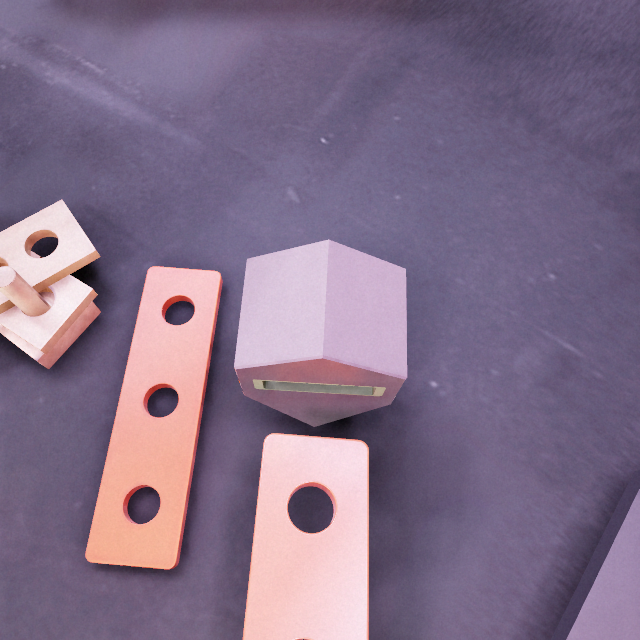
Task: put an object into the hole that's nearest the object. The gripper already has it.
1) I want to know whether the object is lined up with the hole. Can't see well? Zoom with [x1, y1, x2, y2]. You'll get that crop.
[80, 260, 460, 640]
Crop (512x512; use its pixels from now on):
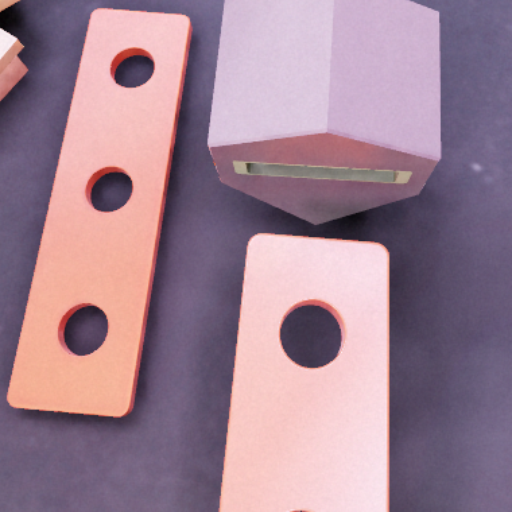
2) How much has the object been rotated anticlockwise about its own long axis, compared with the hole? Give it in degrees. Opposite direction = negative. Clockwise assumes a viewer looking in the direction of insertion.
-3
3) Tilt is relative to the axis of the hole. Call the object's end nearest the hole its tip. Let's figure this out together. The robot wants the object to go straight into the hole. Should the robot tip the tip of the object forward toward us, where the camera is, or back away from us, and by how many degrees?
Forward toward us, 4 degrees.
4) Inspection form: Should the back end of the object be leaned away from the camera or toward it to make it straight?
The back end should be leaned 4° away from the camera.
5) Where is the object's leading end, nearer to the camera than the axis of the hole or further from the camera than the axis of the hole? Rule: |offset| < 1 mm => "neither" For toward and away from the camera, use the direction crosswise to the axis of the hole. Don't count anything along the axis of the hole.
further
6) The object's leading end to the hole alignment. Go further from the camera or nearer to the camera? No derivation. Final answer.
nearer
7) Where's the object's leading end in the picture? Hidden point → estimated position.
x=318, y=240
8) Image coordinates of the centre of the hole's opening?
x=322, y=172
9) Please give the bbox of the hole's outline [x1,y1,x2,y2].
[245, 162, 399, 182]
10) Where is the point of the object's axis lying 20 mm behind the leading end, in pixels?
x=312, y=342
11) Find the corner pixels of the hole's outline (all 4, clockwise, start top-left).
x=245, y=162, x=399, y=171, x=394, y=182, x=247, y=173
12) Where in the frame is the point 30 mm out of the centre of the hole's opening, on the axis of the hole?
x=313, y=323
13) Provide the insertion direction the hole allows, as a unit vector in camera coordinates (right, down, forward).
[0.05, -0.92, 0.40]
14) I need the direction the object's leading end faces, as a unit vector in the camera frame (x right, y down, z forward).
[0.05, -0.89, 0.45]
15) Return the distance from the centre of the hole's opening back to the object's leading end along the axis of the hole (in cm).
1.3
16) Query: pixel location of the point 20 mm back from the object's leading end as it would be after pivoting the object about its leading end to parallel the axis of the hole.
x=312, y=342
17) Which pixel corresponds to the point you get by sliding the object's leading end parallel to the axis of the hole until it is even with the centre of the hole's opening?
x=321, y=178
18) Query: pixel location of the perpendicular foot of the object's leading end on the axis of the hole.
x=318, y=236
